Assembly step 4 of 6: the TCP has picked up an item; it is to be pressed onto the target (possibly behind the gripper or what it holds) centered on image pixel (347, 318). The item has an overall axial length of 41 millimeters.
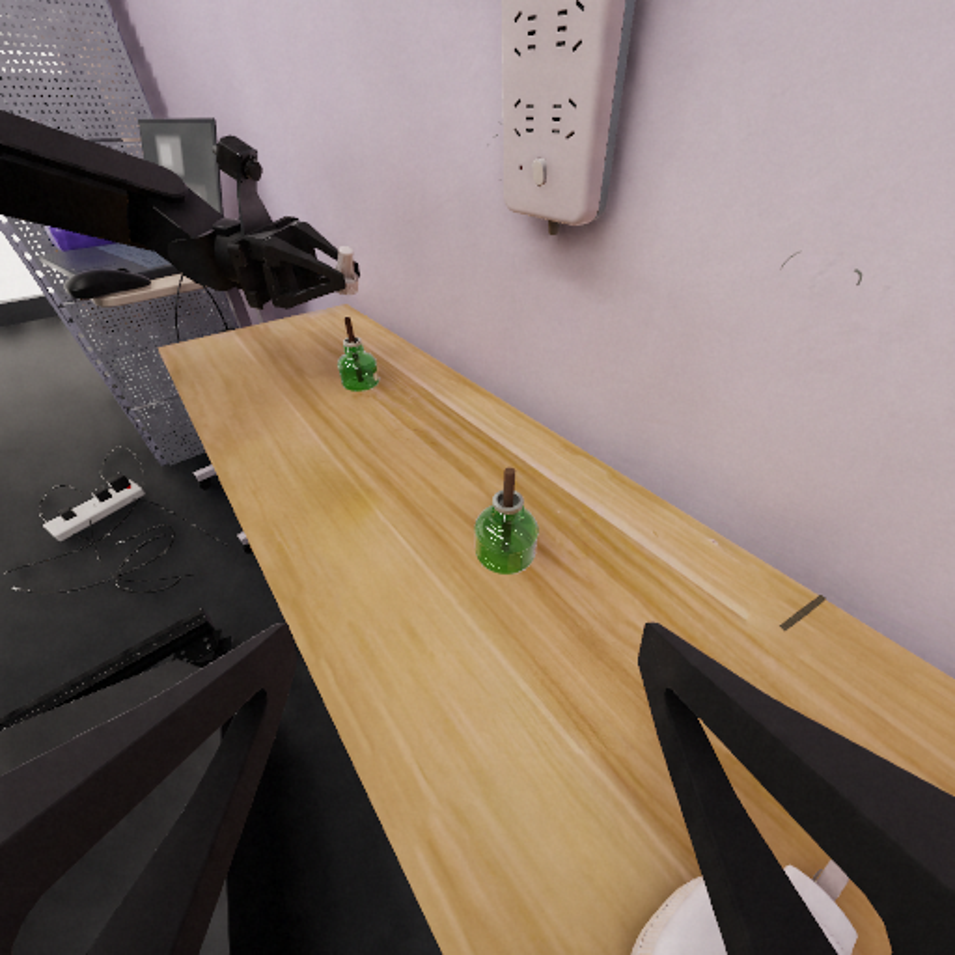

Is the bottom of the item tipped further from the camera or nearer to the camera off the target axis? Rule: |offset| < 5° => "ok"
Further
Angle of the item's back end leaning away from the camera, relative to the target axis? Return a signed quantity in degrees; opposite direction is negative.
-16
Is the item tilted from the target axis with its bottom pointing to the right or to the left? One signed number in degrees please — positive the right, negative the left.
-14
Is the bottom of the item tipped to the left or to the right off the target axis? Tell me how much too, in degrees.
Left, 14°
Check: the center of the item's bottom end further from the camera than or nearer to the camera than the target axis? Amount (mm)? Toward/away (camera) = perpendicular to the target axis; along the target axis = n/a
Can't tell exactly from this view: probably between 7.0 mm nearer and 18.0 mm further. A closer look or another angle would help.
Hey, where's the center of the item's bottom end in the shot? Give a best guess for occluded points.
(344, 287)
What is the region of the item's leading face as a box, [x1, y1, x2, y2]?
[330, 279, 358, 295]
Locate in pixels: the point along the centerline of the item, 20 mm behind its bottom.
(345, 269)
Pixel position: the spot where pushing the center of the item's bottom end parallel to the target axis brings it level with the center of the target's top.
(350, 316)
